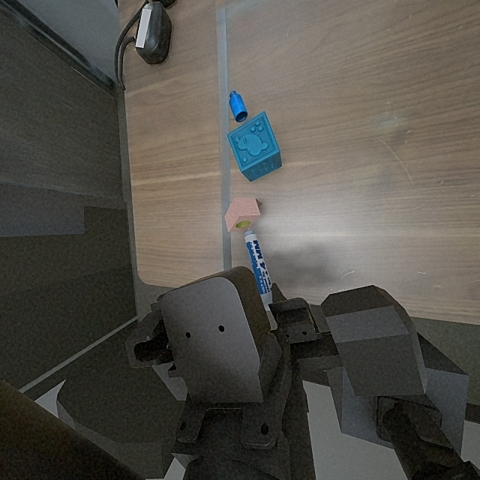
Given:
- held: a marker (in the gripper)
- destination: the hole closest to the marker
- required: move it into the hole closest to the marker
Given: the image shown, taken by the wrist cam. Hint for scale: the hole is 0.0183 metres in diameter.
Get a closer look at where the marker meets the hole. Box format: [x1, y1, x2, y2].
[200, 180, 300, 280]
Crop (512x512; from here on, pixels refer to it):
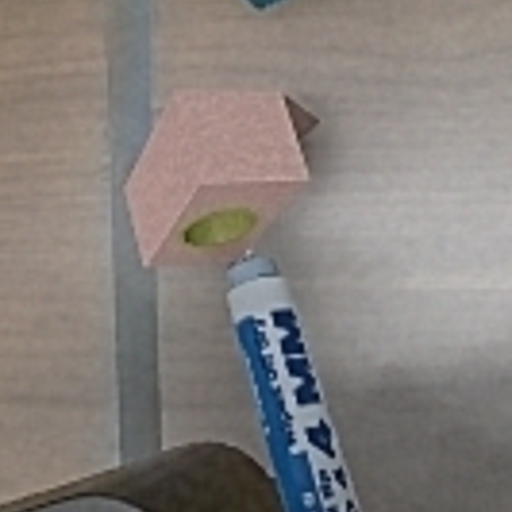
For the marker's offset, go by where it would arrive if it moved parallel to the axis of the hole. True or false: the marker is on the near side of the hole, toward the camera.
False
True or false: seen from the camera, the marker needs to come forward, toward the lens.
True
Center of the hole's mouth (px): (218, 229)
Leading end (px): (247, 255)
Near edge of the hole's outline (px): (213, 214)
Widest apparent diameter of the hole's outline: 72 px
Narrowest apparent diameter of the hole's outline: 29 px
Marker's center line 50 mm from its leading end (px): (300, 436)
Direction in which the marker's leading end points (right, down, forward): [-0.25, -0.92, 0.31]
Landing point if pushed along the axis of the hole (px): (243, 241)
